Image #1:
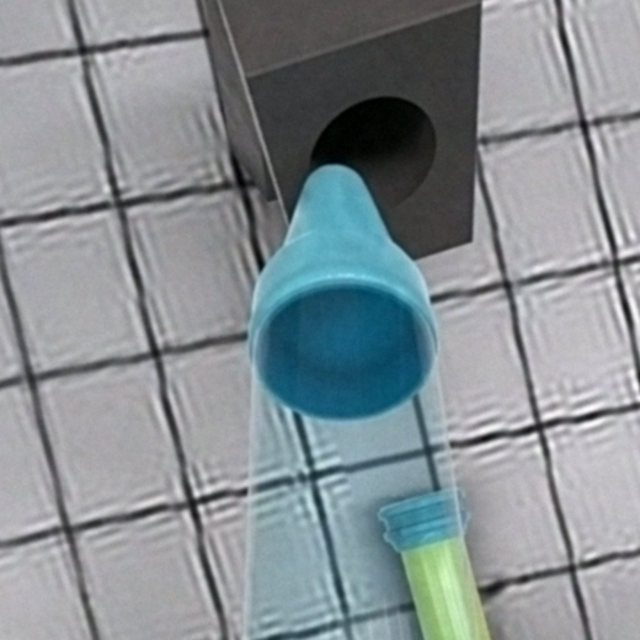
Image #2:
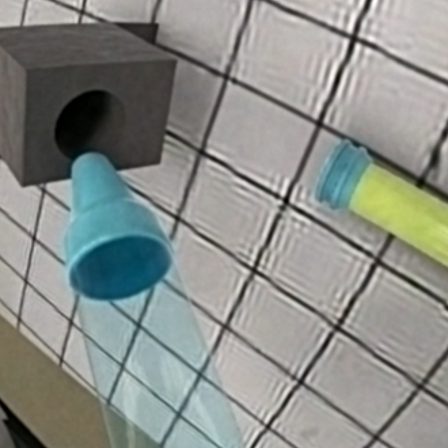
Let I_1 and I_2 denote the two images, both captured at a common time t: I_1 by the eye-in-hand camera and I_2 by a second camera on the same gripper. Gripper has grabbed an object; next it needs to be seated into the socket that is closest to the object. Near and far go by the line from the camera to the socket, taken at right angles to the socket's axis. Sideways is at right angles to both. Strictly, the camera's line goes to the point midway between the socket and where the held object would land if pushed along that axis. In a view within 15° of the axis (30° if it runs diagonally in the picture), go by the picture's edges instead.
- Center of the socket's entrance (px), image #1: (373, 161)
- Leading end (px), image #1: (334, 193)
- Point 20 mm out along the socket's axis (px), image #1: (401, 235)
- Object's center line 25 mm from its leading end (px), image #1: (339, 276)
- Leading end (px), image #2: (89, 165)
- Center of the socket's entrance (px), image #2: (91, 126)
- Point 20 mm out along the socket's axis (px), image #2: (118, 152)
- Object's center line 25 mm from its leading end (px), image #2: (106, 217)
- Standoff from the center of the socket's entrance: 9 mm
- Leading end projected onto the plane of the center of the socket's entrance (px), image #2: (79, 153)
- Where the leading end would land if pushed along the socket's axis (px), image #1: (323, 161)

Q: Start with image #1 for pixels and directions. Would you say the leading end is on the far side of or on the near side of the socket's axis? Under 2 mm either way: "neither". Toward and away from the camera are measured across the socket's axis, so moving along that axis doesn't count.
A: Near side

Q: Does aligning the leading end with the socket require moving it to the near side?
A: No

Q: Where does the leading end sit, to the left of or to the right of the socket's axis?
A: Left

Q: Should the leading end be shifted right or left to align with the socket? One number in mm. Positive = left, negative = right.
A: -9

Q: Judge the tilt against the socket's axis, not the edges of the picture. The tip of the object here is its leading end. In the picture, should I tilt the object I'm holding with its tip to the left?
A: Yes

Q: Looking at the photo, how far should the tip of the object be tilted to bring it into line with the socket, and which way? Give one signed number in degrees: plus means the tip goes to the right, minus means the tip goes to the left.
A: -9.0°

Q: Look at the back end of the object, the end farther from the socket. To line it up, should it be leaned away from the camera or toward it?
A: Away

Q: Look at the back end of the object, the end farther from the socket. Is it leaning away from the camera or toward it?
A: Toward it

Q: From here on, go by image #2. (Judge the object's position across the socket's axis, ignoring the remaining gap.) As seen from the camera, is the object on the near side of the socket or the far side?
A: far

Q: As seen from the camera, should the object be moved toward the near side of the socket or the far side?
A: near

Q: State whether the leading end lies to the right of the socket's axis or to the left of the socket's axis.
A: Left

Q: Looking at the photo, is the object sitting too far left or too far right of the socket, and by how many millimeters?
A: Too far left, 10 mm
